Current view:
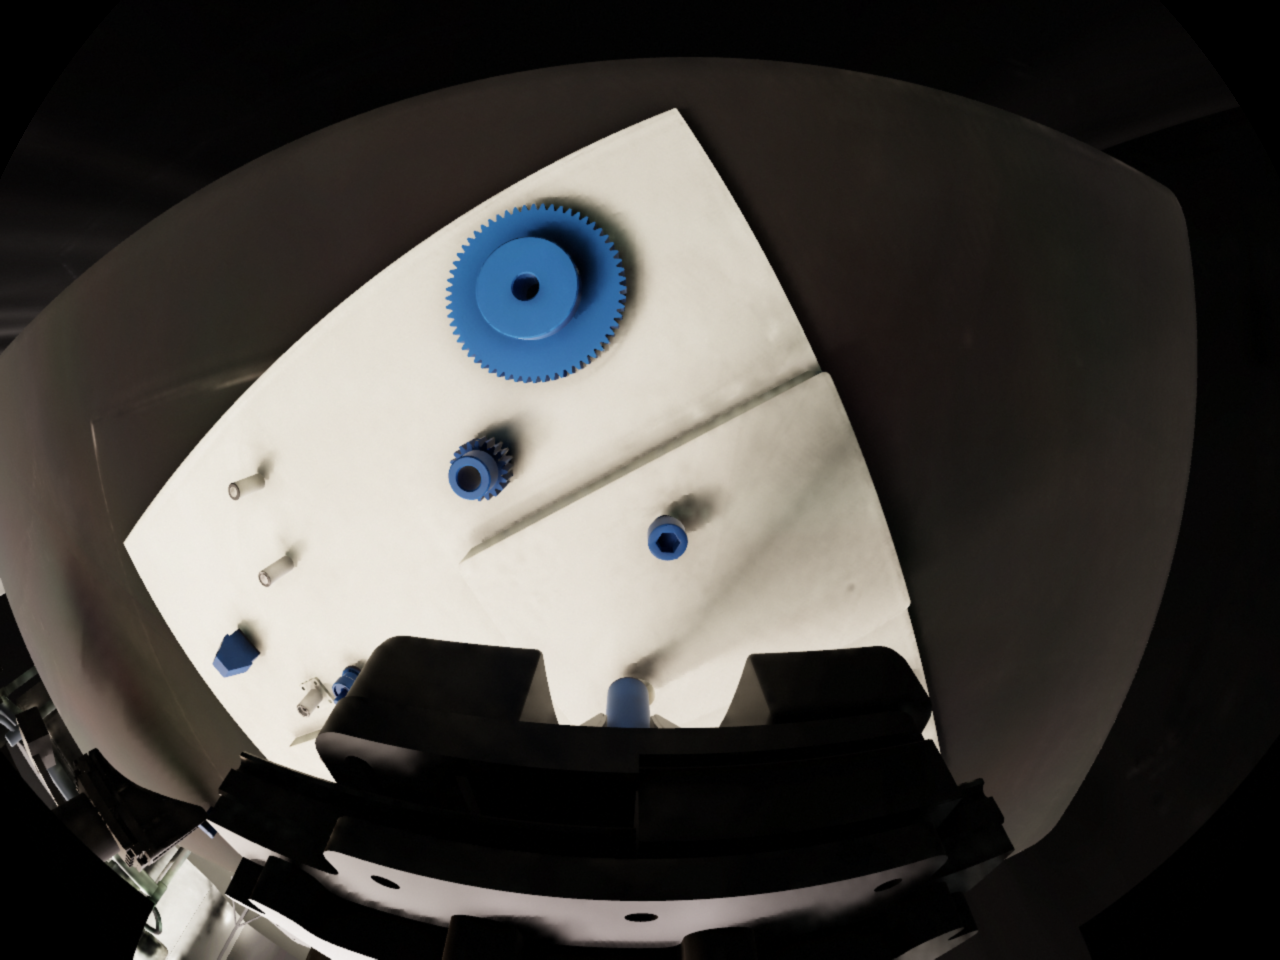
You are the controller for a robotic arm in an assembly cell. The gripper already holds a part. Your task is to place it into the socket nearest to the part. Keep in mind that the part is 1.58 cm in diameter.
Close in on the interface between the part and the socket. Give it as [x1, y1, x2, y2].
[550, 620, 690, 760]
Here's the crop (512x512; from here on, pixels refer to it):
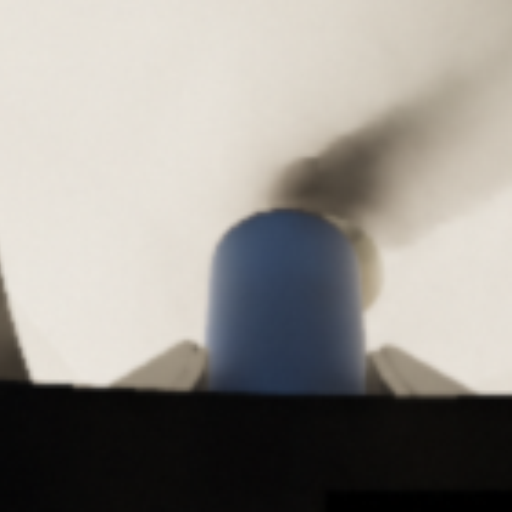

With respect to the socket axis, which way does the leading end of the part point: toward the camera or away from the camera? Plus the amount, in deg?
9° away

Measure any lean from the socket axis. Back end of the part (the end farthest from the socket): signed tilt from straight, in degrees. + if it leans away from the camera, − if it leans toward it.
-9°

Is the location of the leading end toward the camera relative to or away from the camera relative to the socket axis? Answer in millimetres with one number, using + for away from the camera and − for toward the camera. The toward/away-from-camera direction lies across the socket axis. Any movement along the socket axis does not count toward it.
-6.4

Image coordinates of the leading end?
(285, 270)

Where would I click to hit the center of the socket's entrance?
(307, 274)

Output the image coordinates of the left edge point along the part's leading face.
(209, 270)

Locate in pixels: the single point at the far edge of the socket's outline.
(307, 332)

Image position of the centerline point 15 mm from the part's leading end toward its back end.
(285, 343)

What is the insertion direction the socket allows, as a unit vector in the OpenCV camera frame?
[-0.02, -0.24, 0.97]

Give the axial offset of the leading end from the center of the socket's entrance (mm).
7.2

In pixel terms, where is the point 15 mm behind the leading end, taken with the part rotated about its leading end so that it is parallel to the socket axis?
(284, 362)

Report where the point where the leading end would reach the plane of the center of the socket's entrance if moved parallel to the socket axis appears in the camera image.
(285, 230)
